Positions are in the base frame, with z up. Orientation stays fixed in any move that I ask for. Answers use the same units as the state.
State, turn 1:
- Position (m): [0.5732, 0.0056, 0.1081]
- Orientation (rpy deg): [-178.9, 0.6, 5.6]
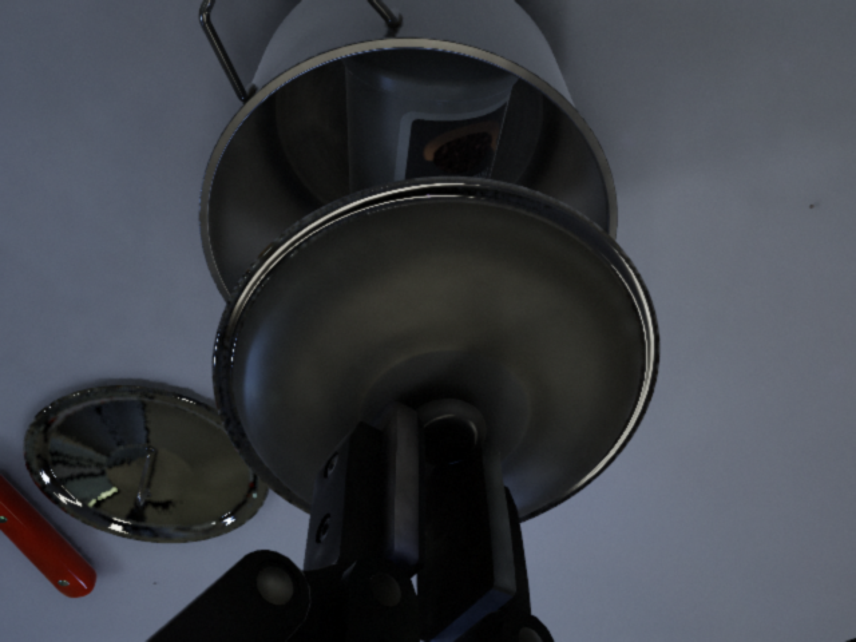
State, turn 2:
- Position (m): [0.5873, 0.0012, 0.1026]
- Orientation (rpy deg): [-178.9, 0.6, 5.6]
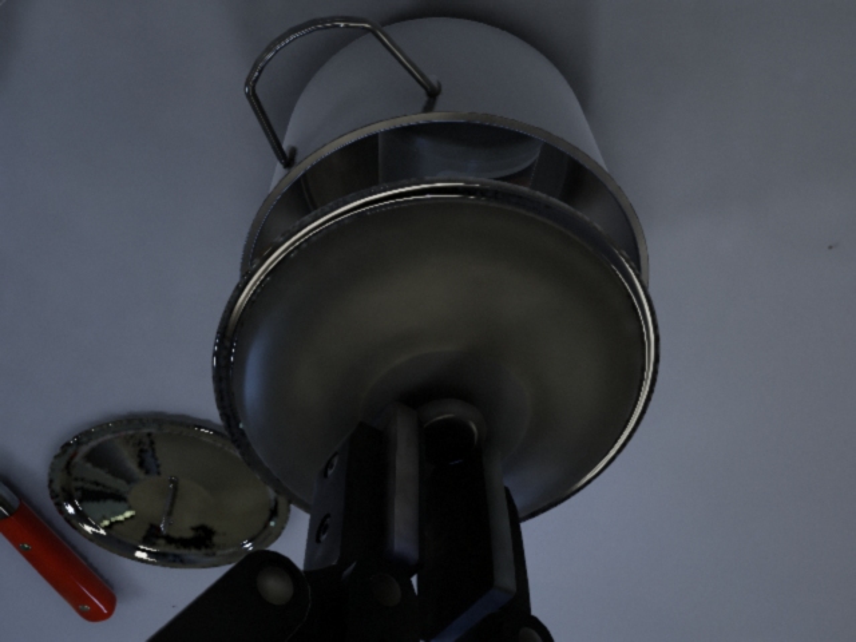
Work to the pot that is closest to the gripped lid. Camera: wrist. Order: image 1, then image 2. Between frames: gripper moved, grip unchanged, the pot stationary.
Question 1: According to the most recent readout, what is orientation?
[-178.9, 0.6, 5.6]

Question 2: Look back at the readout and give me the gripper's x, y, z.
[0.5873, 0.0012, 0.1026]

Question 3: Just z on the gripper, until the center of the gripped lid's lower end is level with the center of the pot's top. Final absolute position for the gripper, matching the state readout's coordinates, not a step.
[0.5873, 0.0012, 0.0812]

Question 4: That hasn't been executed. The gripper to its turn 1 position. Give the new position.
[0.5732, 0.0056, 0.1081]
